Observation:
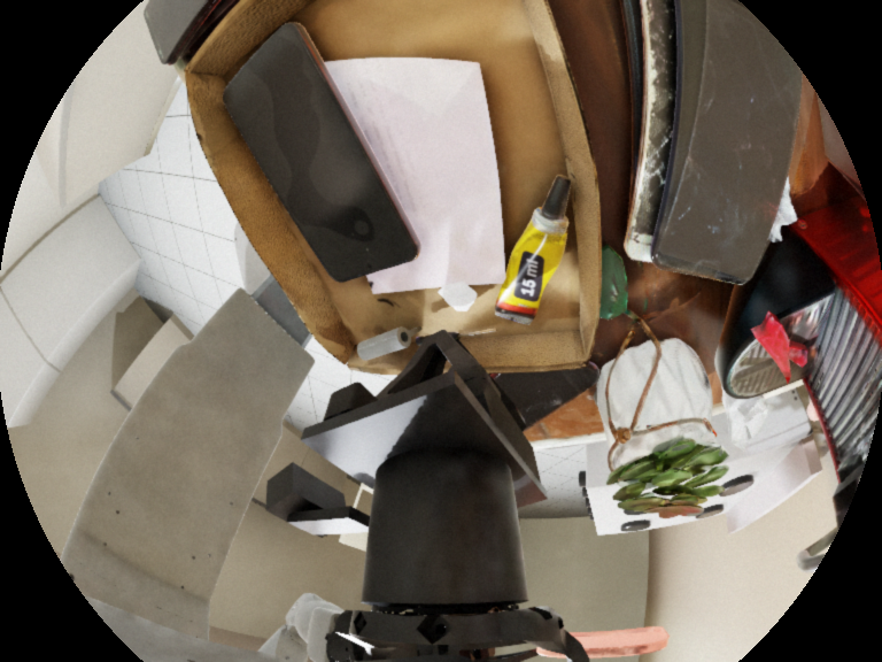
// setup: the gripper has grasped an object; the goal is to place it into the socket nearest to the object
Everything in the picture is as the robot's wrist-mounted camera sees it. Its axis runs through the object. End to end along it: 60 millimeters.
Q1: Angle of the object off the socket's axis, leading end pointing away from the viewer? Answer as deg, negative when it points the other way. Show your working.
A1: If it were straight, the object would be seen about 54° from end-on
It's seen about 49° from end-on
Its tail end leans 54 - 49 = 5° toward the viewer, so its leading end points away from the viewer
So: 5

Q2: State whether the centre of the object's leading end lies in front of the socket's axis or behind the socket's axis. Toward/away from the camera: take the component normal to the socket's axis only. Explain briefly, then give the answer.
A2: Leading end at (418, 341), socket at (404, 336)
Gap along the axis ≈ 4.8 mm
Pushed straight in, it lands at (412, 342)
Its miss has a component of 6.1 px away from the viewer
Scale that way ≈ 0.88 px/mm
Offset = 6.1 / 0.88 = 6.9 mm
So: Behind

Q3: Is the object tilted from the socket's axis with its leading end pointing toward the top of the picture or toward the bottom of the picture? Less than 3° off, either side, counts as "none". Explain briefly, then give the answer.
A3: Leading end at (418, 341)
50 mm back along its center line: (481, 332)
If it were straight, that would be at (481, 320)
The difference has a component of 11.4 px toward the bottom of the picture
At about 1.66 px/mm, that's 11.4 / 1.66 = 6.9 mm
Its tail end leans asin(6.9 / 50) = 8° that way, so its leading end points toward the top of the picture
So: Up

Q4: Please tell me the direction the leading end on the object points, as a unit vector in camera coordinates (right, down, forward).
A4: [-0.79, 0.12, 0.60]

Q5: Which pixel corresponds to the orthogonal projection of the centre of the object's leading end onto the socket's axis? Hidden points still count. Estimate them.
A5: (409, 335)
